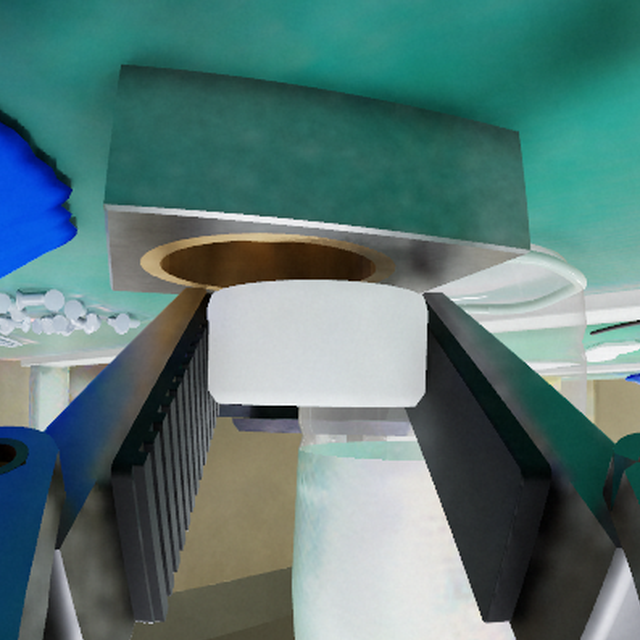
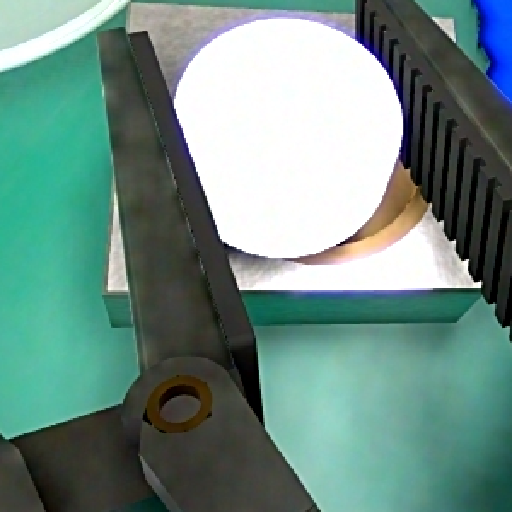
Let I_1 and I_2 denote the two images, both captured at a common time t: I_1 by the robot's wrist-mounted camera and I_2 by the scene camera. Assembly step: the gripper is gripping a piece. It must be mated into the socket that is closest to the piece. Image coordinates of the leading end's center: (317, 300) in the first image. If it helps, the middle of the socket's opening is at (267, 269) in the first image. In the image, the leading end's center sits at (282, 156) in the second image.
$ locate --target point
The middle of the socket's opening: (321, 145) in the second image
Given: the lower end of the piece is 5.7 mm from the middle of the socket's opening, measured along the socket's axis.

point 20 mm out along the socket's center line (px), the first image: (265, 387)
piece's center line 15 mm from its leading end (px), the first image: (316, 392)
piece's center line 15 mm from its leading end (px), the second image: (290, 115)
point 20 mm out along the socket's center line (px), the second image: (336, 92)
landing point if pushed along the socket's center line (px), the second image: (279, 170)
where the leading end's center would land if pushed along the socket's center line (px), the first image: (318, 267)
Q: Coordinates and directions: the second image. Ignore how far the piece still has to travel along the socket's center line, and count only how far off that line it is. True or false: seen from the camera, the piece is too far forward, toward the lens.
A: True
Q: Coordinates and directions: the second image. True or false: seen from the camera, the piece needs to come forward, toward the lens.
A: False
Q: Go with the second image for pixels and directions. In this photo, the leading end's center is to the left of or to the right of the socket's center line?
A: left
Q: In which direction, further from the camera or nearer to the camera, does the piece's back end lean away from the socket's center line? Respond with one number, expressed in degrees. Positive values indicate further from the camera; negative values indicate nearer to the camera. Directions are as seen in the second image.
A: 1
